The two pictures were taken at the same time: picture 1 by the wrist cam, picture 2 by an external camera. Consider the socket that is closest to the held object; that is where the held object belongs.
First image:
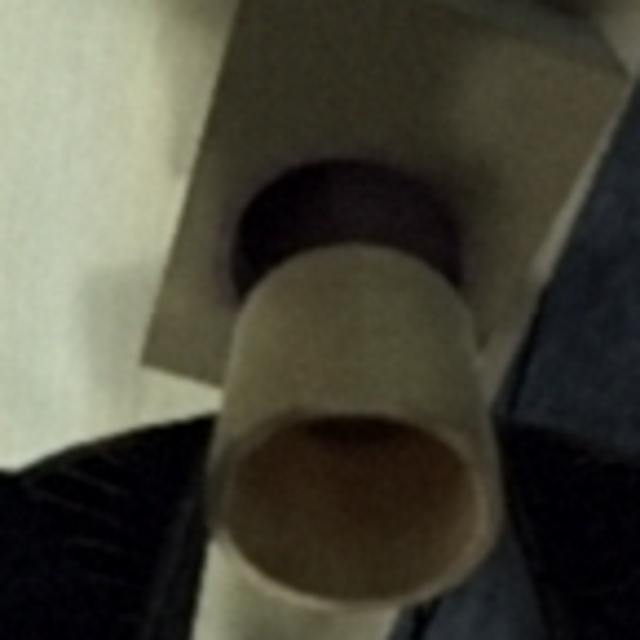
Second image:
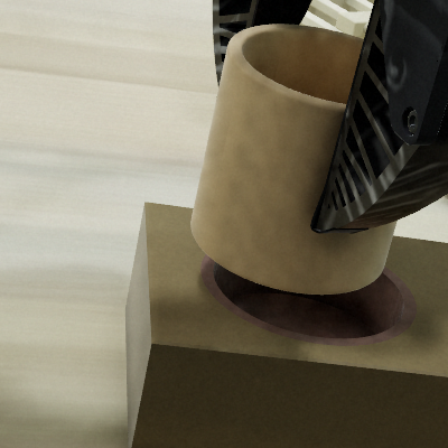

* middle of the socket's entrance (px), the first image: [345, 269]
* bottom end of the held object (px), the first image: [353, 349]
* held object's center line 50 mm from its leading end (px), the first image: [352, 491]
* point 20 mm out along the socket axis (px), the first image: [342, 311]
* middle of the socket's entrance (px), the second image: [309, 286]
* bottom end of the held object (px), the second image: [288, 242]
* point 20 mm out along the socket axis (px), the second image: [323, 228]
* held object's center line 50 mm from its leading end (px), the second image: [326, 87]
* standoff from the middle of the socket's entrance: 17 mm
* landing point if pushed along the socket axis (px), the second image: [276, 292]
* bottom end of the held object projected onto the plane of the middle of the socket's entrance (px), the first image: [355, 311]

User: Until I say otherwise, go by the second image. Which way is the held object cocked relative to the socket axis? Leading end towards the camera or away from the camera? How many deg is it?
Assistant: away, 1°

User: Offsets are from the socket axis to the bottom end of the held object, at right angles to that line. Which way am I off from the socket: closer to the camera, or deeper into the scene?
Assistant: Closer to the camera.

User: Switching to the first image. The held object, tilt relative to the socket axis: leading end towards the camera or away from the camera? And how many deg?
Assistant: 0°

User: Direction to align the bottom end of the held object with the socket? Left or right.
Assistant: left

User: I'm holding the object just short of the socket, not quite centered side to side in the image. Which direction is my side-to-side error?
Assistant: Rightward.
